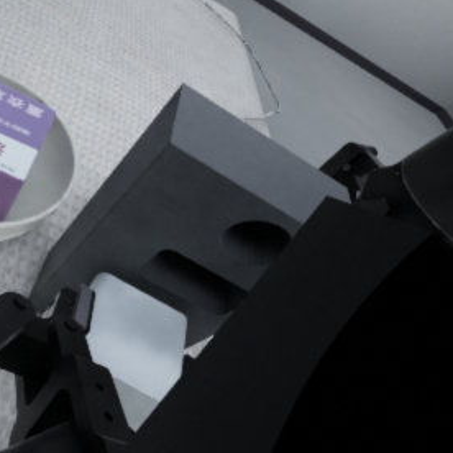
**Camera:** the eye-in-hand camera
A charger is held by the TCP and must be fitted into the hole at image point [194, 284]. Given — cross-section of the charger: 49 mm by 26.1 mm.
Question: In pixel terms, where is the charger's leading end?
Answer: [133, 309]
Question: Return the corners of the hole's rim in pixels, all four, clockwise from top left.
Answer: [134, 272], [166, 245], [258, 297], [218, 317]
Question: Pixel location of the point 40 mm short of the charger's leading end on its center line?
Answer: [115, 378]
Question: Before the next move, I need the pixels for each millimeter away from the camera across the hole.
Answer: 1.3
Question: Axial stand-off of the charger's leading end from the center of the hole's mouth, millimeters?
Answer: 9.4 mm
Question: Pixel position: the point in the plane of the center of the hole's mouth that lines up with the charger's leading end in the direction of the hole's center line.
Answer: [137, 293]
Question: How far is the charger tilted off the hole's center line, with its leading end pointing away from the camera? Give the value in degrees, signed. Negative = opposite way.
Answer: 15
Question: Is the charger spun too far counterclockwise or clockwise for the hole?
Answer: Counterclockwise
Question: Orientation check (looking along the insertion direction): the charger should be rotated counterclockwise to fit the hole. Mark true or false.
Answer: False
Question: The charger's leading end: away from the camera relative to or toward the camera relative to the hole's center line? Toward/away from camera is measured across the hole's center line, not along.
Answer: Away
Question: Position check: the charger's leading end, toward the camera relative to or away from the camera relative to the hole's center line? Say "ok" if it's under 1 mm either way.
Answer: Away
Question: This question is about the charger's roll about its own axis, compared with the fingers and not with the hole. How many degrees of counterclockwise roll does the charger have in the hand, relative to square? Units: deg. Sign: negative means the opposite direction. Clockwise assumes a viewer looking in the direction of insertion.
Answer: 7
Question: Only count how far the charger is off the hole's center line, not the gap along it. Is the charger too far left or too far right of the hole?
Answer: left
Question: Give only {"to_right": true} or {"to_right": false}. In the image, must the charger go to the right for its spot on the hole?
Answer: {"to_right": true}
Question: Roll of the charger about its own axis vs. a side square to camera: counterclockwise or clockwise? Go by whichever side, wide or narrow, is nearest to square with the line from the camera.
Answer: Clockwise
